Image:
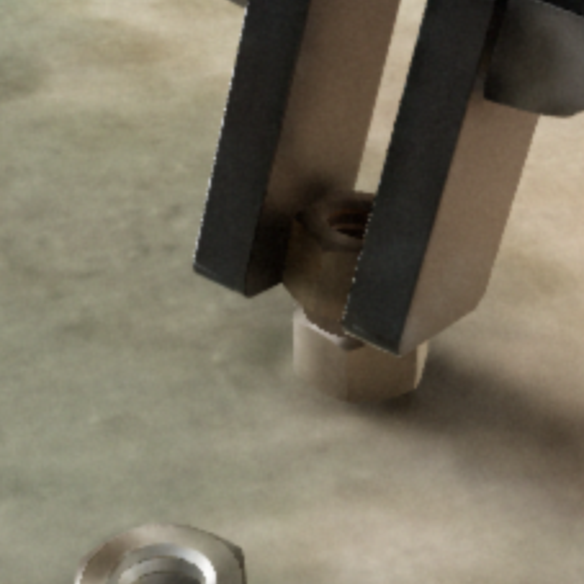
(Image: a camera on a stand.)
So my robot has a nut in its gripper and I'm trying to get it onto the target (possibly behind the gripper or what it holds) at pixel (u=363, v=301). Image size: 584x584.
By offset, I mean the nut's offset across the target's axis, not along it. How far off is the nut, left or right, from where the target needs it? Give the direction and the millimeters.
1.5 mm left
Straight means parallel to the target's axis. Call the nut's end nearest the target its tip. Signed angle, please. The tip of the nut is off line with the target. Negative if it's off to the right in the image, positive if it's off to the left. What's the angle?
9°
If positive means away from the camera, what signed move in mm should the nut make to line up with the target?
+3.0 mm
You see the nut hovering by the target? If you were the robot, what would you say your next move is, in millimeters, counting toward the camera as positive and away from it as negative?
-3.0 mm
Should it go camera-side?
No.
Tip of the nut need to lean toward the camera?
No
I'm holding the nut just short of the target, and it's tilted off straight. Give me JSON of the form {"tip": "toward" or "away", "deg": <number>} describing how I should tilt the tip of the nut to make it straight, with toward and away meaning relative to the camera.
{"tip": "away", "deg": 7}
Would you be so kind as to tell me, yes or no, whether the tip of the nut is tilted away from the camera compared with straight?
No
